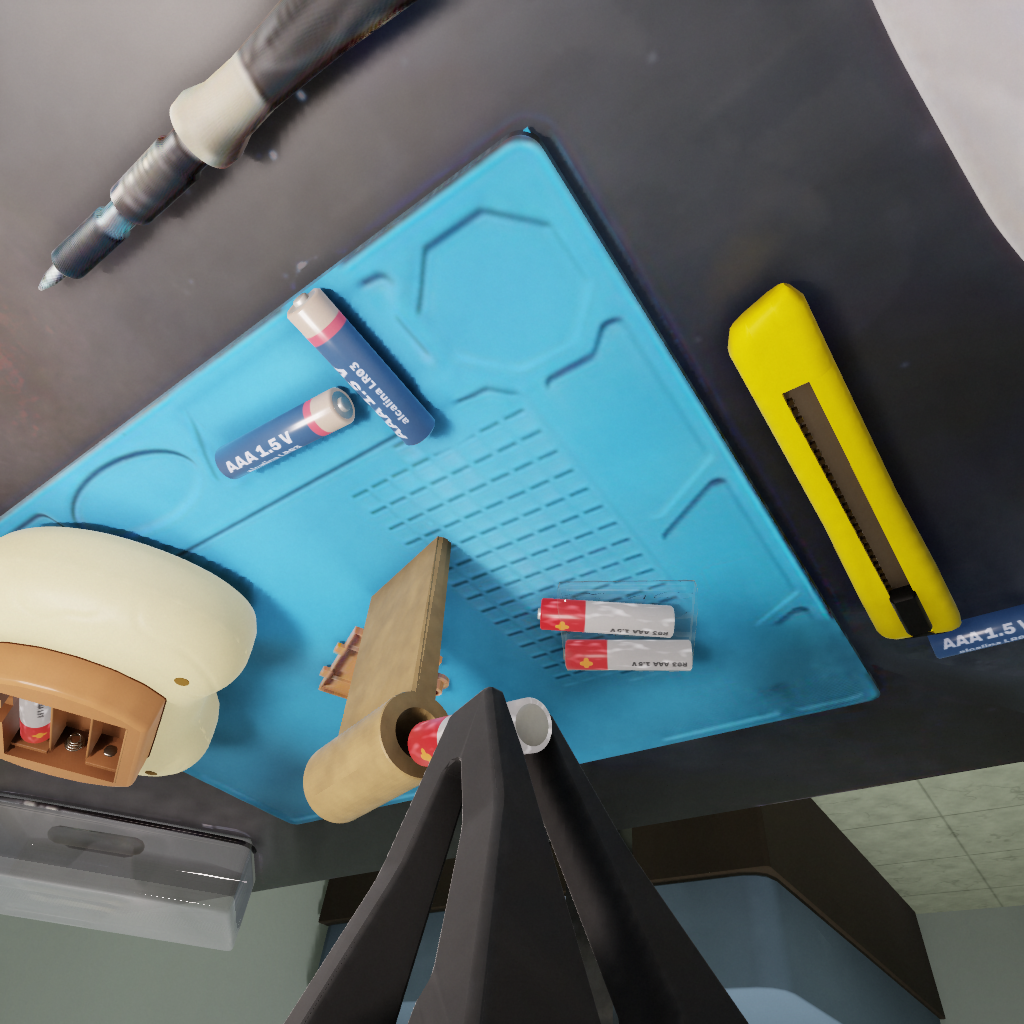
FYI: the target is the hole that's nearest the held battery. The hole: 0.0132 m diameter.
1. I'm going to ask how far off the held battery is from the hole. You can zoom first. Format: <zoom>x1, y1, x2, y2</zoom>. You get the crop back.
<zoom>330, 680, 490, 840</zoom>
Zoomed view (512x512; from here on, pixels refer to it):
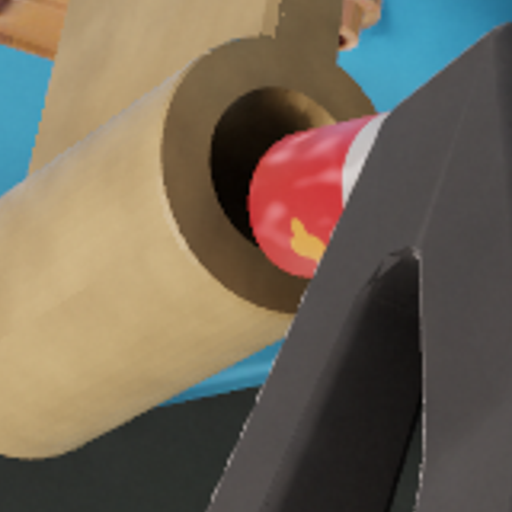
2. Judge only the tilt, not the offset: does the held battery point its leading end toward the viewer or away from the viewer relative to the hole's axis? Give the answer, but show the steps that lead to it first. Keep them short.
Leading end at (301, 205)
10 mm back along its center line: (367, 193)
If it were straight, that would be at (374, 161)
The difference has a component of 18.7 px toward the viewer
At about 11.17 px/mm, that's 18.7 / 11.17 = 1.7 mm
Its tail end leans asin(1.7 / 10) = 10° that way, so its leading end points away from the viewer
So: Away
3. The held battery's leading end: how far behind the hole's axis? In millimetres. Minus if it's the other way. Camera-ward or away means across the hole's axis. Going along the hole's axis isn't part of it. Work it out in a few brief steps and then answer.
Leading end at (301, 205), hole at (284, 170)
Gap along the axis ≈ 3.3 mm
Pushed straight in, it lands at (278, 218)
Its miss has a component of 28.0 px toward the viewer
Scale that way ≈ 10.9 px/mm
Offset = 28.0 / 10.9 = 2.6 mm
So: -2.6
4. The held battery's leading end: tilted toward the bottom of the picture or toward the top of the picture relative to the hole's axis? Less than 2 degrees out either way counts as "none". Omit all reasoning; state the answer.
Up
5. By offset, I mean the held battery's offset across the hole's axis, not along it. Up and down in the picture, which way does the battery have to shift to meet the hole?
Up
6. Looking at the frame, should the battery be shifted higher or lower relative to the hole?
Higher
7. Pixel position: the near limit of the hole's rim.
(221, 208)
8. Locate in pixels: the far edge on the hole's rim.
(343, 135)
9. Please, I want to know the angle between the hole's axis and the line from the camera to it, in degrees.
37
